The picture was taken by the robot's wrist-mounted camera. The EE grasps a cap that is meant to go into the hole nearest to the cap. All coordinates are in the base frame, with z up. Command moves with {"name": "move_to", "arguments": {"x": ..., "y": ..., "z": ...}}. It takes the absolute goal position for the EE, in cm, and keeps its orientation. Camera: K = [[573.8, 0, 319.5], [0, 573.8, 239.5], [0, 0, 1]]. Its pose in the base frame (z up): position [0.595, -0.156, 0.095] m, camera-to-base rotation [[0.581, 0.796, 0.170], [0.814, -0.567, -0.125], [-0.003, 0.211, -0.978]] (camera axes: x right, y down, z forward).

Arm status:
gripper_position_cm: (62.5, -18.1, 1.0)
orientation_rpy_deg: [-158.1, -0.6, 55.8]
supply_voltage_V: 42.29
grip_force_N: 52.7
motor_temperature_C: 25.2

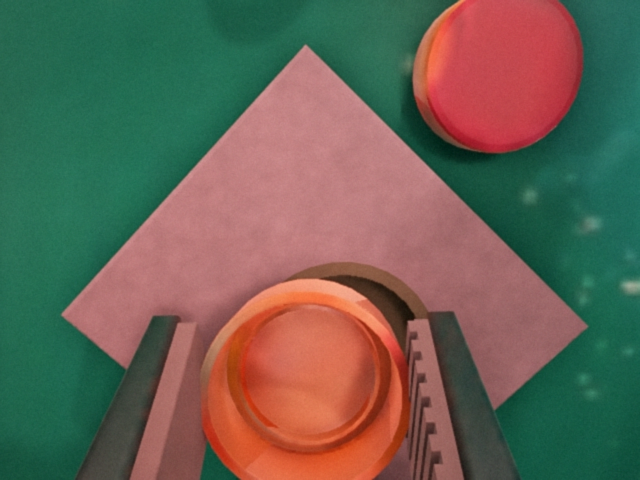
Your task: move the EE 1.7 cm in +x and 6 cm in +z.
{"name": "move_to", "arguments": {"x": 64.2, "y": -18.1, "z": 7.0}}

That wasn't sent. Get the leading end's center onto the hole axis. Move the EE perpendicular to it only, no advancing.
{"name": "move_to", "arguments": {"x": 63.2, "y": -17.8, "z": 1.0}}
